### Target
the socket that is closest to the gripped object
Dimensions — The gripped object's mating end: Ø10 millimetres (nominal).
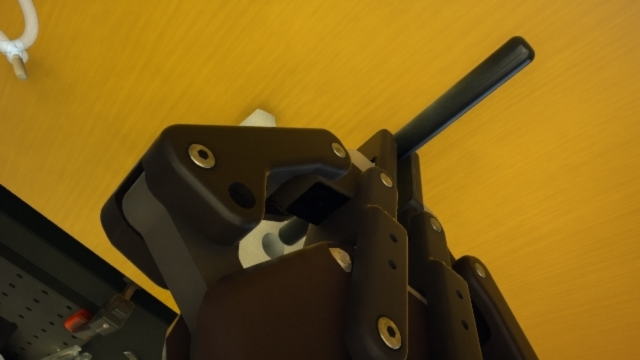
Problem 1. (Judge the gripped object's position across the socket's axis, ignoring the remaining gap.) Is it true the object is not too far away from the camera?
No

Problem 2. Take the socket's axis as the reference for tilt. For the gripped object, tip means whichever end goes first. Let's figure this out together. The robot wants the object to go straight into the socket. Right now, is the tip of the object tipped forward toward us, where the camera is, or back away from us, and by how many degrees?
Forward toward us, 3.2 degrees.

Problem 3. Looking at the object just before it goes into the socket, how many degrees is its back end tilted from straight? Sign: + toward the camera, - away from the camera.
-3.2°

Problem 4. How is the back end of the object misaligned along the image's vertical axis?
Tilted up
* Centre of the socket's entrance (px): (273, 246)
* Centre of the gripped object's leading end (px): (284, 238)
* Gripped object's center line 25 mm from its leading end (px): (320, 209)
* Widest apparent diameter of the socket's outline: 29 px
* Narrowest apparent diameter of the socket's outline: 20 px
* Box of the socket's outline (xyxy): [261, 232, 284, 259]
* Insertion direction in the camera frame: [-0.69, 0.44, 0.57]
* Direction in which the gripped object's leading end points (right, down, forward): [-0.65, 0.55, 0.51]
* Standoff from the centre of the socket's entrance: 5 mm
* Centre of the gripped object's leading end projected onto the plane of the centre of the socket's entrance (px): (276, 242)
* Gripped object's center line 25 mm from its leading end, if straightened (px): (323, 216)
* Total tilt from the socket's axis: 7.8 deg
